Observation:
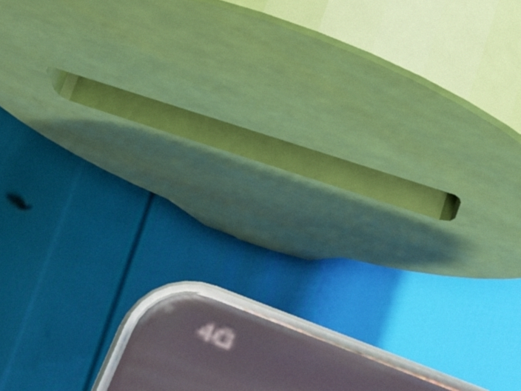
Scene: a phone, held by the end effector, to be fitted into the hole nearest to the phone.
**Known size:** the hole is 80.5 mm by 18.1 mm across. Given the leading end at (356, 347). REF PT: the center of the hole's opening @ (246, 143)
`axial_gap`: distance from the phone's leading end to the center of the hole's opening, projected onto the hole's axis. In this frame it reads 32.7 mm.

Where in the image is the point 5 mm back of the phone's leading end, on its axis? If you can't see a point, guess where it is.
(346, 374)

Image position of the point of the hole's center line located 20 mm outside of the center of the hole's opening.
(211, 241)

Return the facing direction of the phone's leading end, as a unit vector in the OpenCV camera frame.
[0.41, -0.82, 0.41]

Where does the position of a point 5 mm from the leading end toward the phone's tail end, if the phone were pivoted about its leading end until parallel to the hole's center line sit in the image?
(347, 375)

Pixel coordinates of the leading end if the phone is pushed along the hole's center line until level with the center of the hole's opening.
(412, 171)

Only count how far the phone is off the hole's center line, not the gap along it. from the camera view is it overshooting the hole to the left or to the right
to the right

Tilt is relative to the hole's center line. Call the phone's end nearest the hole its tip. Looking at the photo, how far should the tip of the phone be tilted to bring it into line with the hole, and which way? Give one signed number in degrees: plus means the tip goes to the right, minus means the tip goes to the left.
-3°

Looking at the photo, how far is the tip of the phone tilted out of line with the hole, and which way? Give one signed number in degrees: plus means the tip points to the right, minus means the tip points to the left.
3°

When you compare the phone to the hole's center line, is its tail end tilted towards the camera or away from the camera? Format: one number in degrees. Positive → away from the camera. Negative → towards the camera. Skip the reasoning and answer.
-7

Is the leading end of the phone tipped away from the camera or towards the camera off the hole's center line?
away

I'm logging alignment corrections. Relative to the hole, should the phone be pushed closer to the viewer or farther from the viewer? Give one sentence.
It should be pushed farther from the viewer.

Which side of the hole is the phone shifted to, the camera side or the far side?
The camera side, 17 mm.

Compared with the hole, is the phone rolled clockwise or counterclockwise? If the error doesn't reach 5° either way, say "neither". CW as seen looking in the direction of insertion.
neither

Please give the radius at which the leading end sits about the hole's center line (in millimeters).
34
